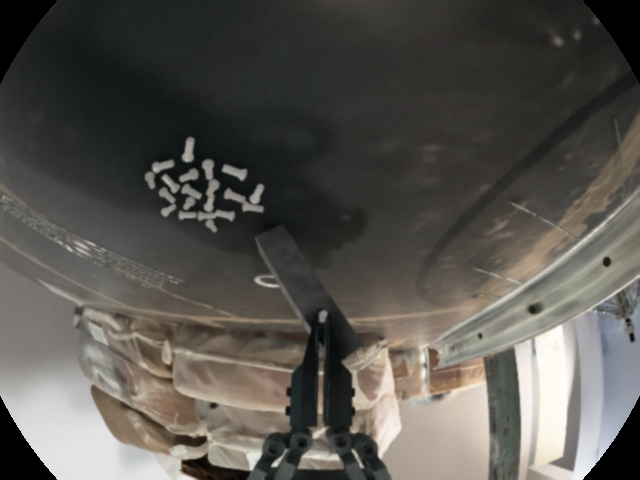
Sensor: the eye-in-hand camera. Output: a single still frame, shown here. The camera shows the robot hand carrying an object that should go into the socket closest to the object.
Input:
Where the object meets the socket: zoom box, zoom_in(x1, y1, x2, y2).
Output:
zoom_in(290, 260, 390, 360)
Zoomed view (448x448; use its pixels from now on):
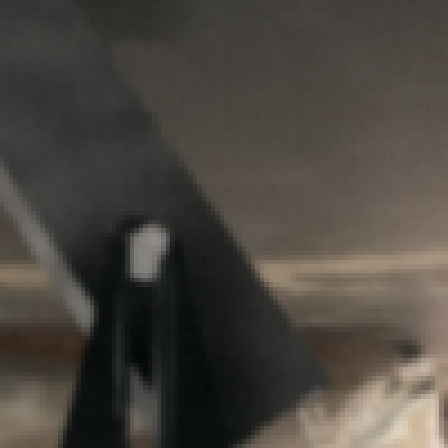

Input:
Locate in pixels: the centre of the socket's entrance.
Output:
[134, 243]

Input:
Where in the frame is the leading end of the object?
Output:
[142, 258]

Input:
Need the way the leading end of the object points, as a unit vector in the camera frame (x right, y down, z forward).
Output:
[-0.09, 0.46, 0.88]

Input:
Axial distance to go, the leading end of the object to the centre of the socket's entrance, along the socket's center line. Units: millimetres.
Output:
Can't tell exactly from nearly end-on: roughly 0 to 13 mm. A look from the side would help.

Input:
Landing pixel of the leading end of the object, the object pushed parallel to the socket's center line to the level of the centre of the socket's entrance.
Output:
[138, 263]

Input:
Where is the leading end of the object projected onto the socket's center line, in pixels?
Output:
[137, 237]

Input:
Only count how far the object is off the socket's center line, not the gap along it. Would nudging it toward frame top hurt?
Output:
No

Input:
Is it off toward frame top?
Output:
No
